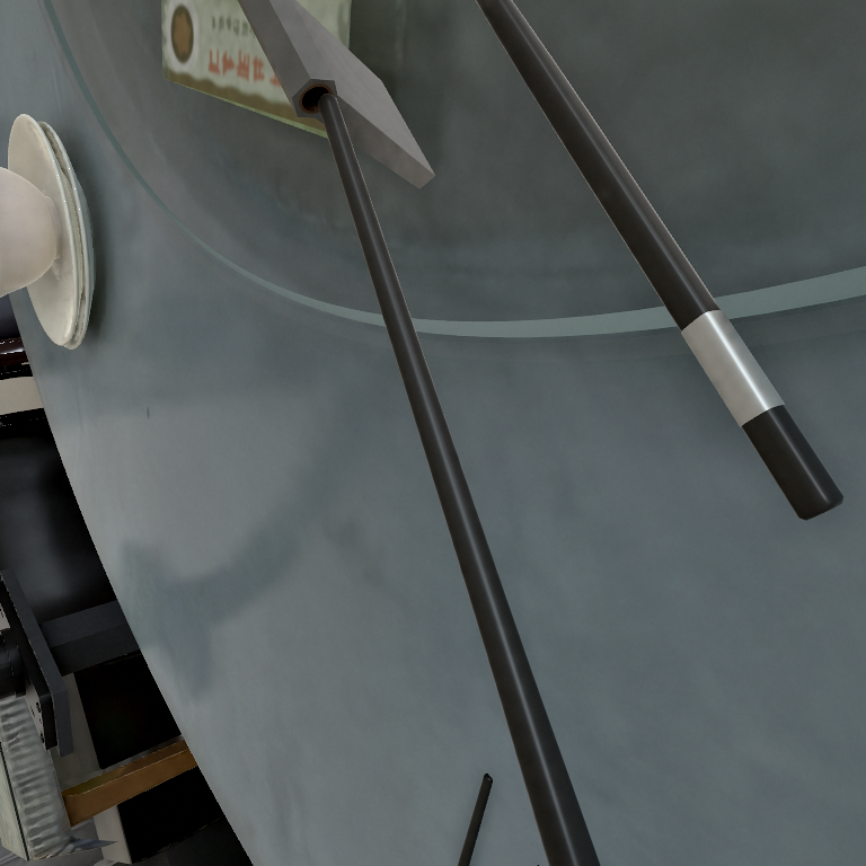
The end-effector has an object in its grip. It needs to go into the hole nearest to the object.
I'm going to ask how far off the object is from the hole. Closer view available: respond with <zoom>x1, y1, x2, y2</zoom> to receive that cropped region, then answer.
<zoom>240, 50, 410, 220</zoom>
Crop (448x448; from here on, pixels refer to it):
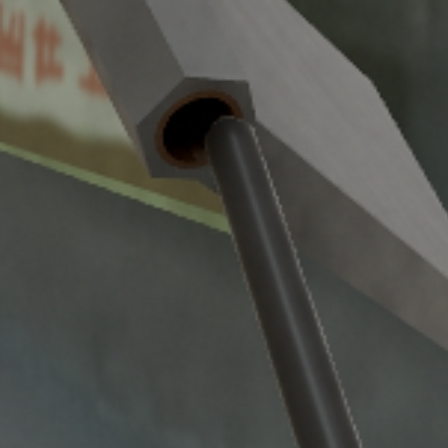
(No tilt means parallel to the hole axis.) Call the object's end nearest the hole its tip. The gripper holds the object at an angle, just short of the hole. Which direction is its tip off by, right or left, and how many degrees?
Right, 8 degrees
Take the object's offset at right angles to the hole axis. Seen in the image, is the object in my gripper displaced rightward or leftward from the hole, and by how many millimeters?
Rightward, 2 mm
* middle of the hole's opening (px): (199, 130)
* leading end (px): (226, 130)
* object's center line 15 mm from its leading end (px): (272, 270)
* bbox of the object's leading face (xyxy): [201, 109, 251, 150]
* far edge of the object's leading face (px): (235, 148)
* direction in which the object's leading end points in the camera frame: [-0.29, -0.91, 0.30]
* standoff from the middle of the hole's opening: 1 mm
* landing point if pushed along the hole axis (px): (221, 121)
